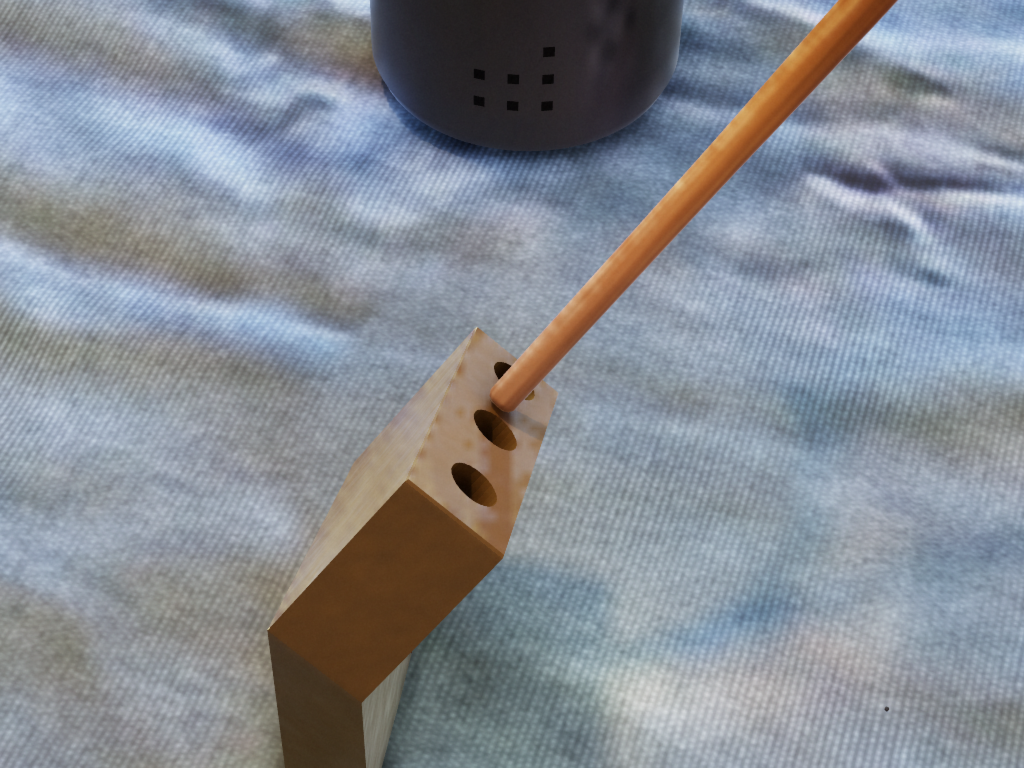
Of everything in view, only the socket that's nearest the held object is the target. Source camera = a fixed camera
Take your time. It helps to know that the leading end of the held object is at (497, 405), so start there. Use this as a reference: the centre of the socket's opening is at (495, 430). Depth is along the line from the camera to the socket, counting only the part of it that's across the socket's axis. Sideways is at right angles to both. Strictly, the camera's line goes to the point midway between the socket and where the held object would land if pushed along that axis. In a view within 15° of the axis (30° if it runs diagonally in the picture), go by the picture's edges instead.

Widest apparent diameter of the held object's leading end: 32 px
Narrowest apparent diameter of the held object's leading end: 5 px
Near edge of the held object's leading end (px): (495, 407)
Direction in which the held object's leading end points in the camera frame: [-0.67, 0.73, 0.15]
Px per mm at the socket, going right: 5.7

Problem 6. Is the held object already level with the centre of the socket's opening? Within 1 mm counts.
Yes
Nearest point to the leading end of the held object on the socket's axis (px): (497, 427)
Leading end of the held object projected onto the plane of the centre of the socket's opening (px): (495, 407)
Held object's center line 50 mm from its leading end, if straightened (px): (679, 209)

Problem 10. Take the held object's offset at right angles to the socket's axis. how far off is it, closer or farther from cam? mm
farther, 6.7 mm

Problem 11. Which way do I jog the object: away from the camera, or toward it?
toward

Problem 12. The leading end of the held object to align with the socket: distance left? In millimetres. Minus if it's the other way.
-2.7

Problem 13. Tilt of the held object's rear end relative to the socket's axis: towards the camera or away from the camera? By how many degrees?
Away, 16°
